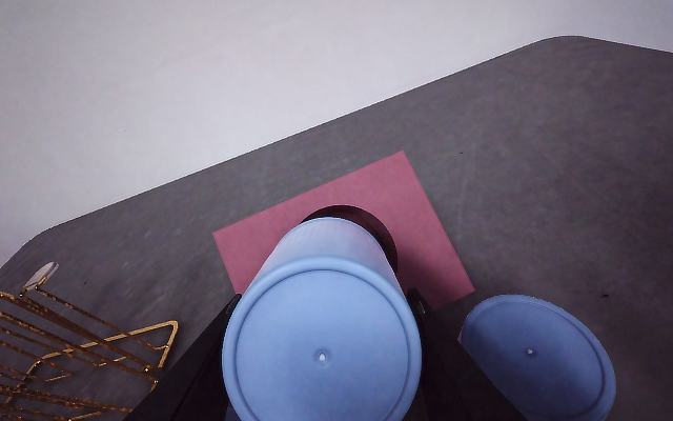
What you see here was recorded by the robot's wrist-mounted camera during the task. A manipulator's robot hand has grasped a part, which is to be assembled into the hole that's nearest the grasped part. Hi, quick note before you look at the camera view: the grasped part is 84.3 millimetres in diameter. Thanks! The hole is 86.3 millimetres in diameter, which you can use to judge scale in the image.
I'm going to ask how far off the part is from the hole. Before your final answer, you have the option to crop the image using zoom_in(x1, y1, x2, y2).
zoom_in(240, 160, 500, 420)
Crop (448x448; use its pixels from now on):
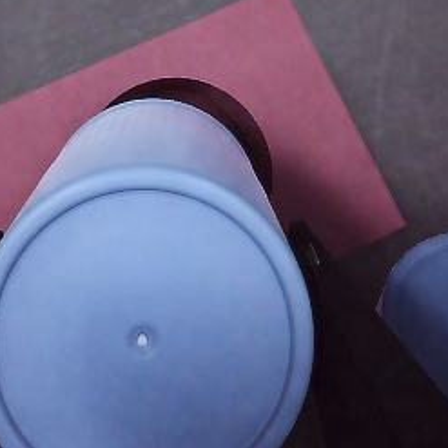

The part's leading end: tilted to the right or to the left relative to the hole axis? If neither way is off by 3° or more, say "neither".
neither

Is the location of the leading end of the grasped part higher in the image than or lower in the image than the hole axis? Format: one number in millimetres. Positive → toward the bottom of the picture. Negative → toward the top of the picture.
12

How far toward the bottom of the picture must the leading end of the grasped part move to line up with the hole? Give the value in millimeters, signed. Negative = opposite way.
-12

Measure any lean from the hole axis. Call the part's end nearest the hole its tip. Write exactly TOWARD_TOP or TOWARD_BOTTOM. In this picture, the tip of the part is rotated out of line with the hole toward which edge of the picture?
TOWARD_TOP
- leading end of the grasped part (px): x=153, y=204
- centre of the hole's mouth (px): x=175, y=173
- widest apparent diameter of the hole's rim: 198 px
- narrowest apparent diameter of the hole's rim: 194 px
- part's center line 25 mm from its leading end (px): x=151, y=219
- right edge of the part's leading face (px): x=258, y=204
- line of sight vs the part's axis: 12°
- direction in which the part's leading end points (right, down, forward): [-0.01, 0.05, 1.00]

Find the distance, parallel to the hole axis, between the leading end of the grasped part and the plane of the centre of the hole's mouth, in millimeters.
Can't tell exactly from nearly end-on: roughly 11 to 33 mm. A look from the side would settle it.
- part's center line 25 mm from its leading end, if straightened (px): x=152, y=211
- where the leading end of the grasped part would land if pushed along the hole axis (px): x=153, y=200
